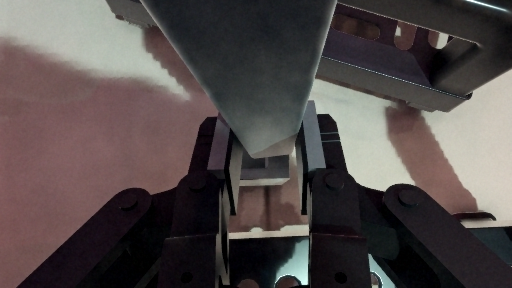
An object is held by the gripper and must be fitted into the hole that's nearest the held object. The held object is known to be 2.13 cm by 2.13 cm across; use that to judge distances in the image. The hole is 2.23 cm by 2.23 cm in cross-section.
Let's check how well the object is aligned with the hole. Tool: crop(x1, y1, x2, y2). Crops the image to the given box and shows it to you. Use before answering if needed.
crop(190, 40, 340, 190)
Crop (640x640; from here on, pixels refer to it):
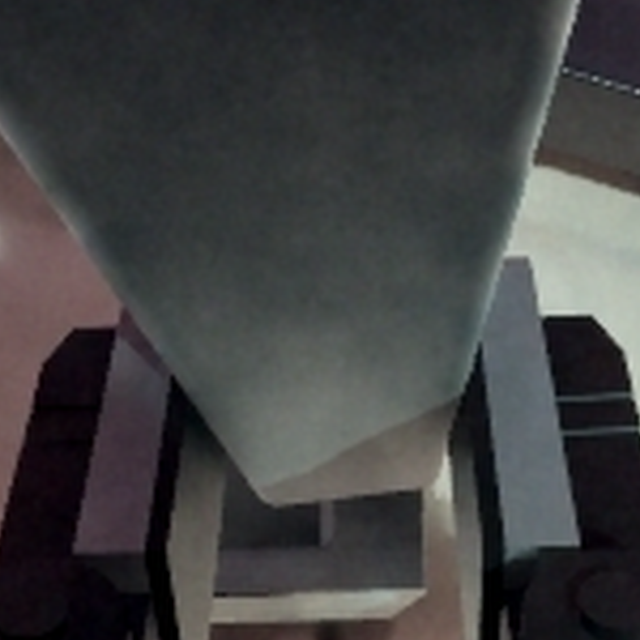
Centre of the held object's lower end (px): [340, 406]
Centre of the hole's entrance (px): [240, 457]
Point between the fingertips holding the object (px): [332, 393]
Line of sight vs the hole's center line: 9.6°
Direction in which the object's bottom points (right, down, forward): [0.06, 0.14, 0.99]
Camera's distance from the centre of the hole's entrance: 18.8 cm

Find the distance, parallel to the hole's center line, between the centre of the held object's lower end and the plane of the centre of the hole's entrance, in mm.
Unclear when looking along the axis: about 1 to 21 mm. A look from the side would settle it.
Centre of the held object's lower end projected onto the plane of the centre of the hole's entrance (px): [335, 420]
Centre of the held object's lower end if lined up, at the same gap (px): [239, 444]

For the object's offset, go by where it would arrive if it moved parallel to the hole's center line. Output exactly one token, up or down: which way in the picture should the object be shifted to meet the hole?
down

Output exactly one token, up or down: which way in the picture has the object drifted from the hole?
up

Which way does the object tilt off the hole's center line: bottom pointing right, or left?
Right

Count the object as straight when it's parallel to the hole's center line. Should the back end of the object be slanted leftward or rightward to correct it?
It should be slanted rightward.

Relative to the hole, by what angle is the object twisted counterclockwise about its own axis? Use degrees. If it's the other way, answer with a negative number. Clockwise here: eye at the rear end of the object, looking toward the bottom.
5.2

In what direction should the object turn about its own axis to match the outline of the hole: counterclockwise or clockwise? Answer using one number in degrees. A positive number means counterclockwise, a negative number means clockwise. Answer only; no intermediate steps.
-5.2

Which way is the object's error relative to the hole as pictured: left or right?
Right

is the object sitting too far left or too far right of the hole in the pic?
too far right

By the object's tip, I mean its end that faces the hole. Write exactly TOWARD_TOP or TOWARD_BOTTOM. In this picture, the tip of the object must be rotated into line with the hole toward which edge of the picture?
TOWARD_BOTTOM
